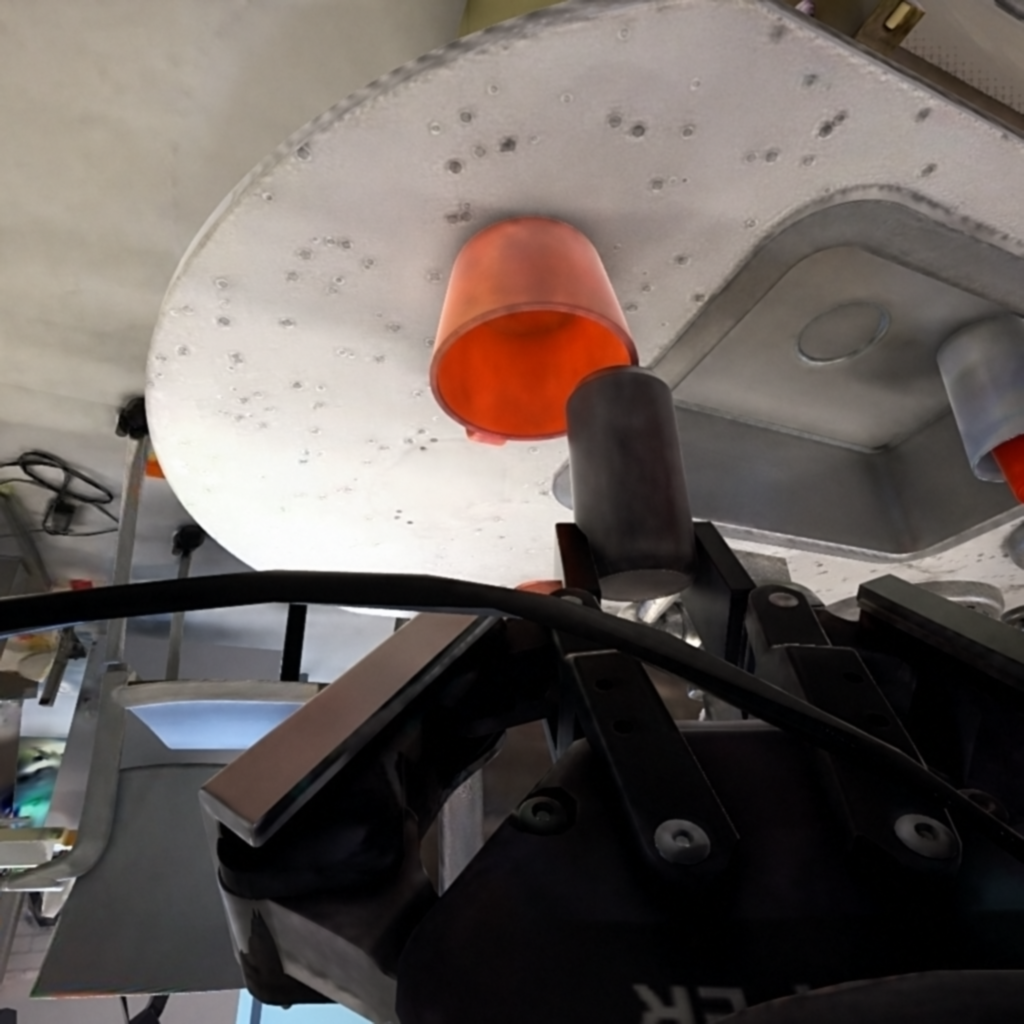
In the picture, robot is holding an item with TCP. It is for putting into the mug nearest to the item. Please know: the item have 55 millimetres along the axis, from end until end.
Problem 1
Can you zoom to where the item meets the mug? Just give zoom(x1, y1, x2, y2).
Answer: zoom(380, 90, 950, 660)
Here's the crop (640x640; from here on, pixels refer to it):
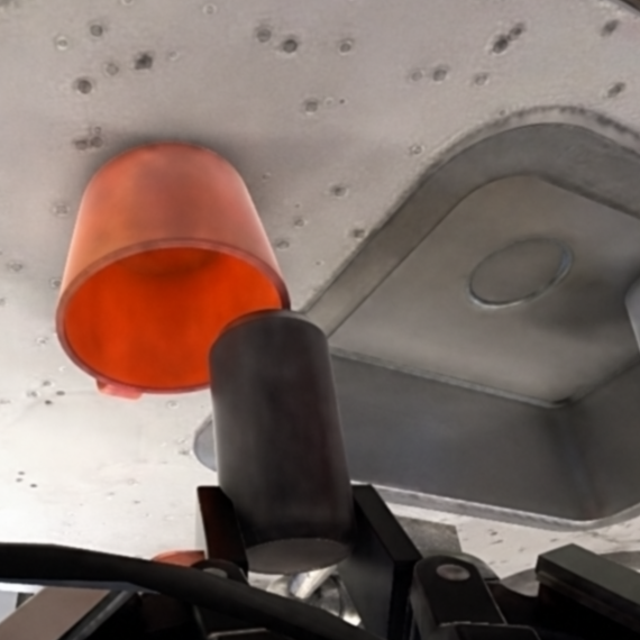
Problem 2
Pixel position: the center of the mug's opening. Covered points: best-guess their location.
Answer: [173, 328]
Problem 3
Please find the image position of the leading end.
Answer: [266, 339]
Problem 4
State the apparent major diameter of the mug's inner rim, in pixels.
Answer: 218 px
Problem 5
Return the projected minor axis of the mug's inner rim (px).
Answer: 140 px
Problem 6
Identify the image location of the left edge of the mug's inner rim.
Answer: [67, 341]
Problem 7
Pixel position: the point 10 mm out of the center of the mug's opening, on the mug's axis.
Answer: [175, 361]
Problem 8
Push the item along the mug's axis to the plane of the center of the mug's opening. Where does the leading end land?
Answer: [263, 319]
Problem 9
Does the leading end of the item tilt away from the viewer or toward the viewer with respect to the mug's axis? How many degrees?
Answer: toward, 4°
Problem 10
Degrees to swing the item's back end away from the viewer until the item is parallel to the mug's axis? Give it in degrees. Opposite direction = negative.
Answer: -4
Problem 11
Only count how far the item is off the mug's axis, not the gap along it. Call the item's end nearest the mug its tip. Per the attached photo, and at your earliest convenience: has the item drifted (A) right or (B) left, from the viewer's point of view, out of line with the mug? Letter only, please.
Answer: A
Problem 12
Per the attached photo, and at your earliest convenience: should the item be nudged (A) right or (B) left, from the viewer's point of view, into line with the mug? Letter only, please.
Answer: B
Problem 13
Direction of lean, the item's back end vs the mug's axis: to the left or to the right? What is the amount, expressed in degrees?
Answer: left, 1°
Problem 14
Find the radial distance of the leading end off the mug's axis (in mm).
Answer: 21.8 mm
